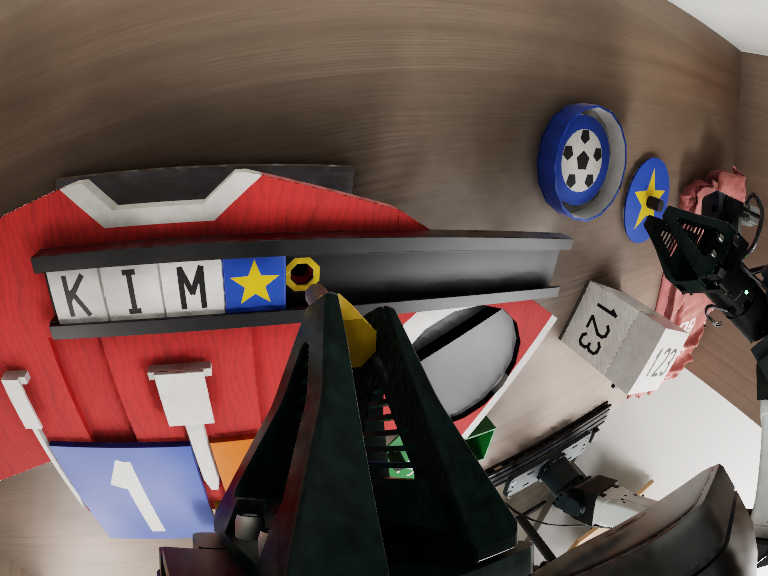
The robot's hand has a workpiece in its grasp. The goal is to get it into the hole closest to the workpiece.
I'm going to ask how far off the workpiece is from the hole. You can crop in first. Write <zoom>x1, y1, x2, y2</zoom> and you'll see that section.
<zoom>240, 230, 340, 330</zoom>
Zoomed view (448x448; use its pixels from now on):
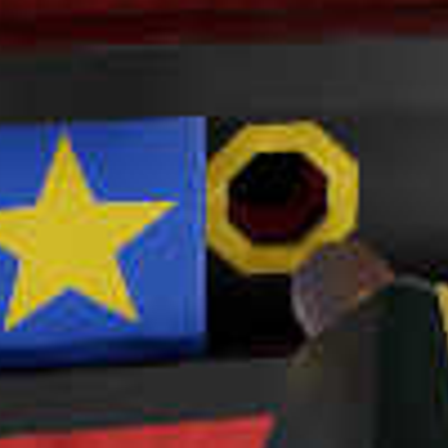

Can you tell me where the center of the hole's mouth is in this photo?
(277, 199)

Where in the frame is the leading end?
(333, 278)

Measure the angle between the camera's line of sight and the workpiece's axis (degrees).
20°

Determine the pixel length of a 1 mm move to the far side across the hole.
8.1

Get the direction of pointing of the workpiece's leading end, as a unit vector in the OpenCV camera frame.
[-0.36, -0.27, 0.89]

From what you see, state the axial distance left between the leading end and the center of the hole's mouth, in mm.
27.6 mm

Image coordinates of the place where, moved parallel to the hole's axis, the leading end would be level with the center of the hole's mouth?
(283, 168)

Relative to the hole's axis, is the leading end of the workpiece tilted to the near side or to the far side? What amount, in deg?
Far side, 10°

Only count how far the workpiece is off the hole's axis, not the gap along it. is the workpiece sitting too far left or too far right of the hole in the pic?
too far right

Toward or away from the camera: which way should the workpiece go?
Away from the camera

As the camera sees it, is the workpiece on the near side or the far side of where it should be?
the near side
